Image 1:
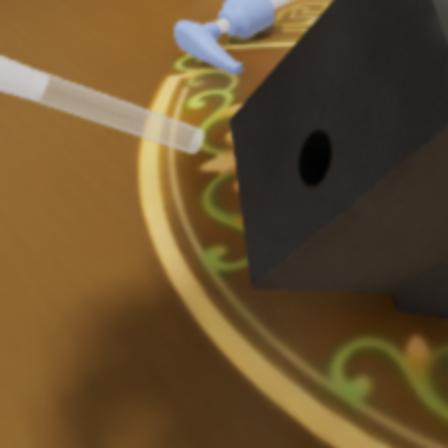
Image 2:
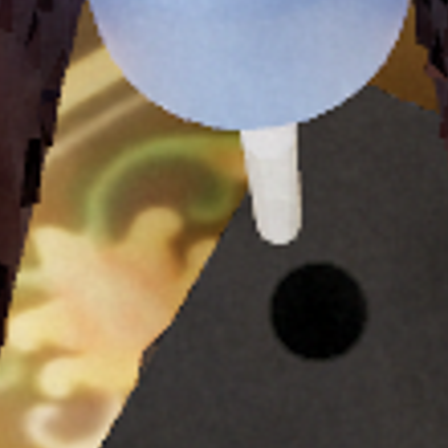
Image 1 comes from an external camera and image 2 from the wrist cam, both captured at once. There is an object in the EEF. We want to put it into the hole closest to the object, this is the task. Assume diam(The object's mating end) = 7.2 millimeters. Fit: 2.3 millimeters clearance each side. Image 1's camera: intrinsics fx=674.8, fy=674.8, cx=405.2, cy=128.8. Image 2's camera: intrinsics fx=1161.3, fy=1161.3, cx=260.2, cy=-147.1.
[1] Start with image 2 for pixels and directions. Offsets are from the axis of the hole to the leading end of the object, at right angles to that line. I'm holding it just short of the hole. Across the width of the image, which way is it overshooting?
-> To the left.
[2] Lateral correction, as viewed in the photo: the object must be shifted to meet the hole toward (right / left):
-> Right
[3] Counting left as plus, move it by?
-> -3.5 mm
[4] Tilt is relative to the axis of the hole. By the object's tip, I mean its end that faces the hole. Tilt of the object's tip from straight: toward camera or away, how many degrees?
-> Away, 9°
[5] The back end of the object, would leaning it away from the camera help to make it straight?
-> Yes
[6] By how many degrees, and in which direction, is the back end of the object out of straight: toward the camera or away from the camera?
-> 9°, toward the camera
